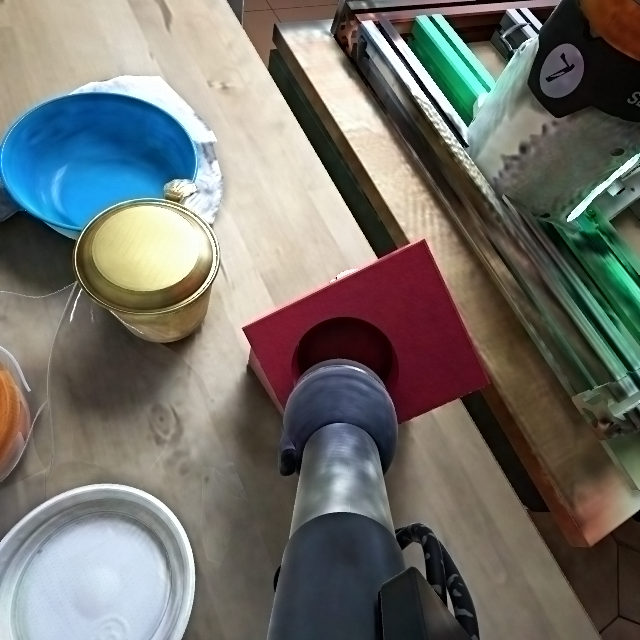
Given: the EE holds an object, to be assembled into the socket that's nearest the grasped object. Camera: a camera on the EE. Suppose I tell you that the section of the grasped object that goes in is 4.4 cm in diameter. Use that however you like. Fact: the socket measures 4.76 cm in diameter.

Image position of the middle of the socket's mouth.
(344, 370)
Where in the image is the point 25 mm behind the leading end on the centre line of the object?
(340, 431)
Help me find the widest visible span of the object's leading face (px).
100
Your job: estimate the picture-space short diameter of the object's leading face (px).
93
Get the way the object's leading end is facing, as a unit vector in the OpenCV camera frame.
[0.04, -0.17, 0.98]
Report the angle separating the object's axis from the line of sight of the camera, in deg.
21
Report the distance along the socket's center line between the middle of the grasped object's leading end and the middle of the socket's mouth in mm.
Hard to tell when looking along the axis: roughly 0 to 18 mm. A look from the side would settle it.
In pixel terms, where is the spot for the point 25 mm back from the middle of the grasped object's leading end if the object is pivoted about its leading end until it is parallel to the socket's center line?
(339, 428)
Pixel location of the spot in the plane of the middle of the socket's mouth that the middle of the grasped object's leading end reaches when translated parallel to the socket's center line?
(340, 399)
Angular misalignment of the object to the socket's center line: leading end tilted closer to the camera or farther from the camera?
closer
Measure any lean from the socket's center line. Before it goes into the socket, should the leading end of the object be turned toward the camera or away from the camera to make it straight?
away
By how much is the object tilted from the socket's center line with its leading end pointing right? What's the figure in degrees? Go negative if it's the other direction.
-1
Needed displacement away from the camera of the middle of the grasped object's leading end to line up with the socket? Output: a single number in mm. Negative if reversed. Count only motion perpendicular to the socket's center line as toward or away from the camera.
-13.5
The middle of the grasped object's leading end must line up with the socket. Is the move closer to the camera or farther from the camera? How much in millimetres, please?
13.5 mm closer
